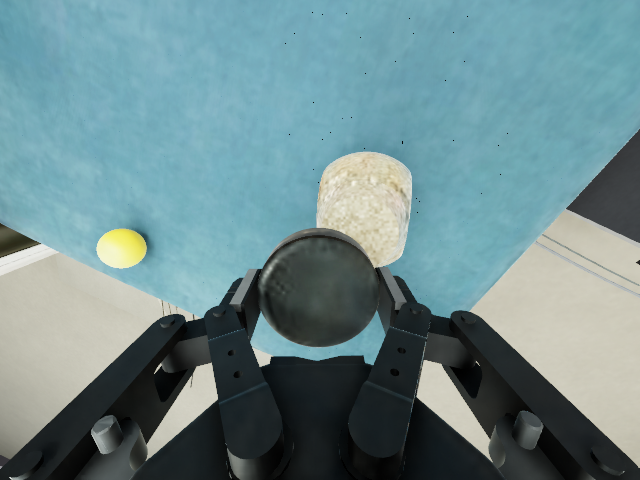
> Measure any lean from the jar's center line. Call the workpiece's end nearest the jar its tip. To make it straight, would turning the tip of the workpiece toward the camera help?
Yes

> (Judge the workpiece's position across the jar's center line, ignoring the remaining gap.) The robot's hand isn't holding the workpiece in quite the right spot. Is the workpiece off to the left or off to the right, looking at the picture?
It's off to the left.

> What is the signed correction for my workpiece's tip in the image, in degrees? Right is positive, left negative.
9.6°

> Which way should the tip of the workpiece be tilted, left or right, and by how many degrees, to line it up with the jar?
Right, 9.6 degrees

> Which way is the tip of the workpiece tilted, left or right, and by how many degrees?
Left, 9.6 degrees

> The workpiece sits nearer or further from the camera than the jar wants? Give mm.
Further, 19.1 mm.
